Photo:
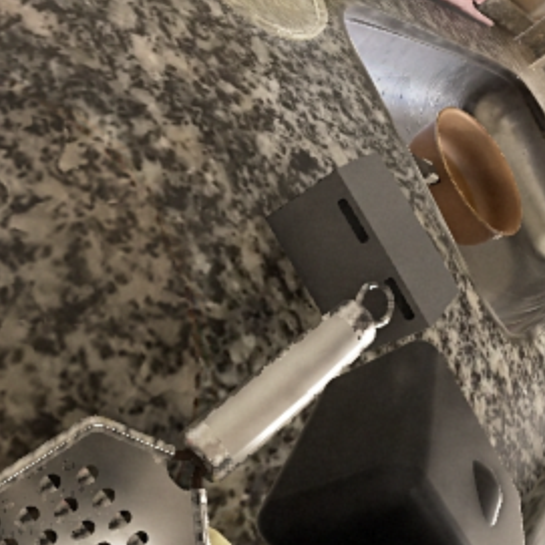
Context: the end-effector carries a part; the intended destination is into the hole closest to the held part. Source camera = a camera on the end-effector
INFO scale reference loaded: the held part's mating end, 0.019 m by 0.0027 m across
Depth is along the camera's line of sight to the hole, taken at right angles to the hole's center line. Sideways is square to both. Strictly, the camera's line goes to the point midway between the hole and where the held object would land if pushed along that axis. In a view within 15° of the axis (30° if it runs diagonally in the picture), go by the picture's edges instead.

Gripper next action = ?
Swing the part's tail end 8.5 degrees nearer to the camera, pivoting on its leading end. Shift the part 0.57 cm toward the bottom of the picture. Then push it straight in.
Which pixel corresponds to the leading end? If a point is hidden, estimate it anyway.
x=390, y=290
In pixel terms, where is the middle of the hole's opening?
x=399, y=299
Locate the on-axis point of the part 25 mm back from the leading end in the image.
x=358, y=319
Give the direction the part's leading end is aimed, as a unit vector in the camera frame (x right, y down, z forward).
[0.64, -0.37, 0.67]
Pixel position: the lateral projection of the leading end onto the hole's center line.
x=399, y=299
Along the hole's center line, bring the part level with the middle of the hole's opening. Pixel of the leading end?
x=390, y=290
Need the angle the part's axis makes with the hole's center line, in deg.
8.5
